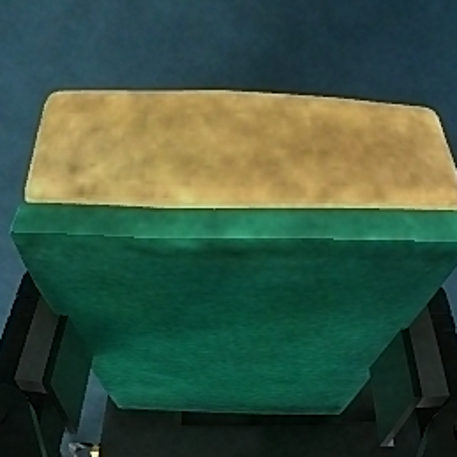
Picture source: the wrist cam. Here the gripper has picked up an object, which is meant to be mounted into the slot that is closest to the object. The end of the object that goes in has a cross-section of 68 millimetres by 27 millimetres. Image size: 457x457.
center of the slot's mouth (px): (291, 381)
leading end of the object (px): (229, 373)
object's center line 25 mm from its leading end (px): (230, 346)
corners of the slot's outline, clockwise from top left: (179, 342), (392, 338), (411, 418), (173, 425)
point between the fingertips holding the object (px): (235, 274)
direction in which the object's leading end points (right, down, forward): [0.02, 0.55, 0.83]
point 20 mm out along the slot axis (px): (297, 344)
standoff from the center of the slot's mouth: 5 mm
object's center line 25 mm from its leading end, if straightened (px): (229, 323)
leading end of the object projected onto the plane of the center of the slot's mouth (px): (229, 382)
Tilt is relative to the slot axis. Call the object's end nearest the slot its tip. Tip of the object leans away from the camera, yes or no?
Yes
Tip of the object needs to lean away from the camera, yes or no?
No
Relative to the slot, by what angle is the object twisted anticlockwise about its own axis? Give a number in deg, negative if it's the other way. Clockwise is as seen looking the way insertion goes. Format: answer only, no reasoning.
-1
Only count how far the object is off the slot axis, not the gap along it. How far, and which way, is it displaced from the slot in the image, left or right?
20 mm left
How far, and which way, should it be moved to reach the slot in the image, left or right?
20 mm right
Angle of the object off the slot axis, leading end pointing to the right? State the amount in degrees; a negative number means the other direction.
-3
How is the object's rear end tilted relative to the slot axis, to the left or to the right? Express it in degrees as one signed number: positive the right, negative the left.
+3
